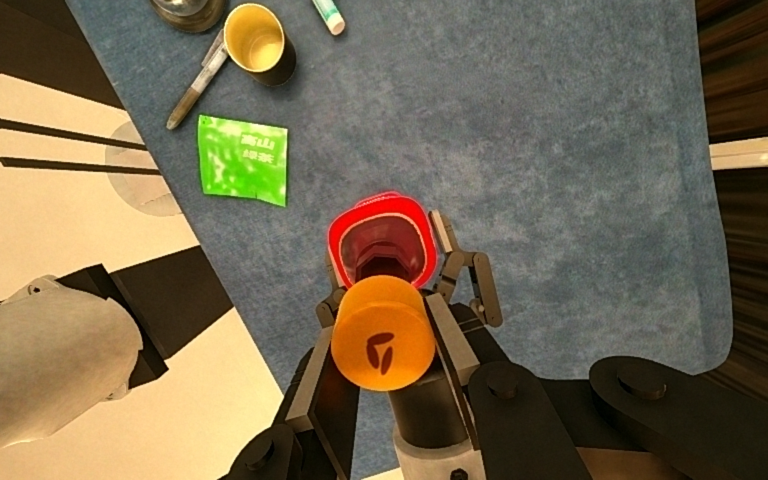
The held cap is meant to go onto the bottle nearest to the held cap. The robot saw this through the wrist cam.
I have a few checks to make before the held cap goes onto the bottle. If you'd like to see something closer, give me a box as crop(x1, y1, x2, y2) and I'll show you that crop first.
crop(280, 210, 430, 360)
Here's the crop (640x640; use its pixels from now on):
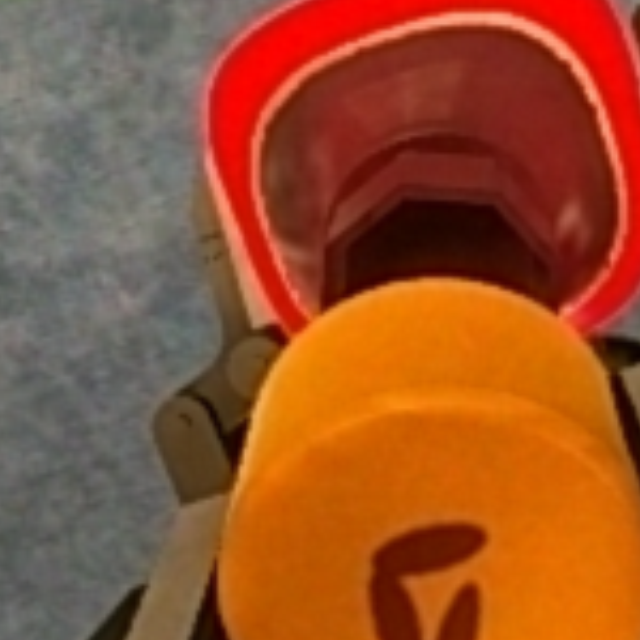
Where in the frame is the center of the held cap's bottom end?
(437, 448)
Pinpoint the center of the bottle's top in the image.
(440, 302)
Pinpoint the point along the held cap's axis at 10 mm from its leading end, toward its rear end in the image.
(439, 524)
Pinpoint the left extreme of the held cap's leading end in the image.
(251, 451)
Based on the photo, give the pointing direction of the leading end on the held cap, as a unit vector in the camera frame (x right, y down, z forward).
[-0.02, -0.27, 0.96]
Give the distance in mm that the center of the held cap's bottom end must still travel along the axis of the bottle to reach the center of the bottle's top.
18.7 mm
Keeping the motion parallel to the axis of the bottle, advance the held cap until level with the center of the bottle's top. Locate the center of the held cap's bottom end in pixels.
(437, 354)
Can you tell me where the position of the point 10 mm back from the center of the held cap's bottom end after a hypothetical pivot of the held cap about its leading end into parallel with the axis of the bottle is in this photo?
(437, 516)
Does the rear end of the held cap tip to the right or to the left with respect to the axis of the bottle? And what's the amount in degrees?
1 degree right
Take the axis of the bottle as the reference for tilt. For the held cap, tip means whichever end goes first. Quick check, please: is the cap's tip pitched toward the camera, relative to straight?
Yes
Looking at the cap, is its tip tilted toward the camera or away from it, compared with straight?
toward
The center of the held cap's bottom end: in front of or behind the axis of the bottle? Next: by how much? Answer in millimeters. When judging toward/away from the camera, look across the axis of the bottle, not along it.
5.5 mm behind
